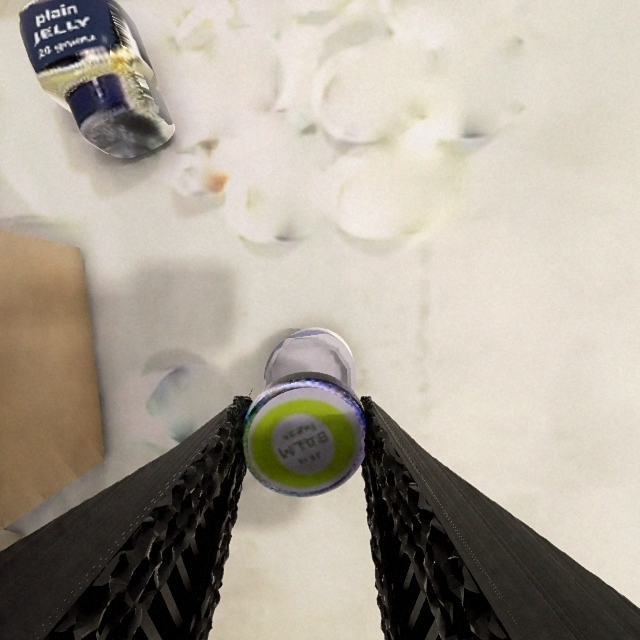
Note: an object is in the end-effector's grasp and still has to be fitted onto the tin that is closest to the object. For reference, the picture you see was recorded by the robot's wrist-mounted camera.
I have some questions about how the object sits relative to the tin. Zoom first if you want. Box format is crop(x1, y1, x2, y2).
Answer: crop(170, 240, 420, 490)
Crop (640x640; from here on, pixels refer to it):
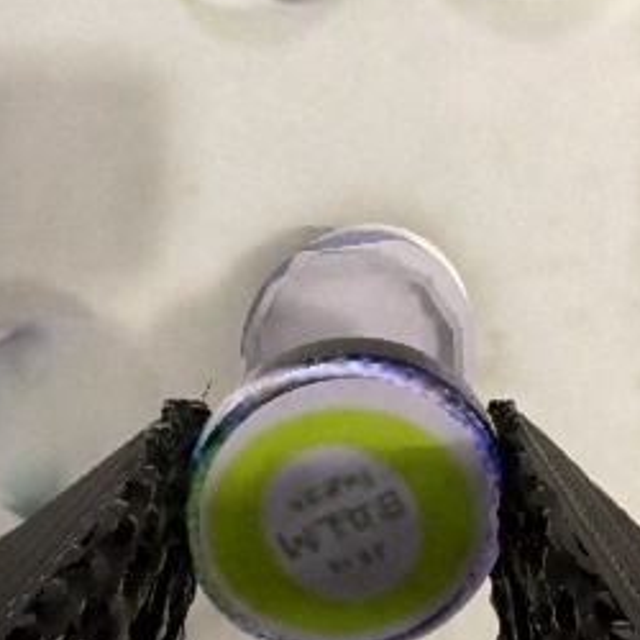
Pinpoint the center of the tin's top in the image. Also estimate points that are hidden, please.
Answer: (352,362)
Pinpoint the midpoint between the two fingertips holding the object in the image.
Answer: (349,439)
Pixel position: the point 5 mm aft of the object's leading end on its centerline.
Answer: (344,509)
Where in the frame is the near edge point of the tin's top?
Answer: (386,255)
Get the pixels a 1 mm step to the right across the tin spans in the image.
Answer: 6.4
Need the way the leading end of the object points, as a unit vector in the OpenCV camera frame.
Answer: [-0.02, -0.17, 0.99]
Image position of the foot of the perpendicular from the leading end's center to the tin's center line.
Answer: (336,403)
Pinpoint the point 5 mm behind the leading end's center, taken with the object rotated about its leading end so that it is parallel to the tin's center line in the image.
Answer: (341,504)
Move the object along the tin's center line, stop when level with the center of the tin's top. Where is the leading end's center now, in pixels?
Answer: (360,430)
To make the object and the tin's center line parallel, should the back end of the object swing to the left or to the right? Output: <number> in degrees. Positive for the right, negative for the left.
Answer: -7
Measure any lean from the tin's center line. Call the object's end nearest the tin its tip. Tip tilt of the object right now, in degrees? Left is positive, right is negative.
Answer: +7°
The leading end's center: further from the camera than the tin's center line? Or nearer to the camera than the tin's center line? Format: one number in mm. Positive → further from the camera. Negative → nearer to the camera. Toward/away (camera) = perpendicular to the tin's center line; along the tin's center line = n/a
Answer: 10.2
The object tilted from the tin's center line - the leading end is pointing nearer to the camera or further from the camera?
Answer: nearer
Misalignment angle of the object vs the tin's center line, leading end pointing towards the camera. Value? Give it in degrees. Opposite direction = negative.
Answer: 5
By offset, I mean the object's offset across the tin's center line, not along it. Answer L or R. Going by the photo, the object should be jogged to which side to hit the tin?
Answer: L
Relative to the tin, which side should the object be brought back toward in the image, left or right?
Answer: Left
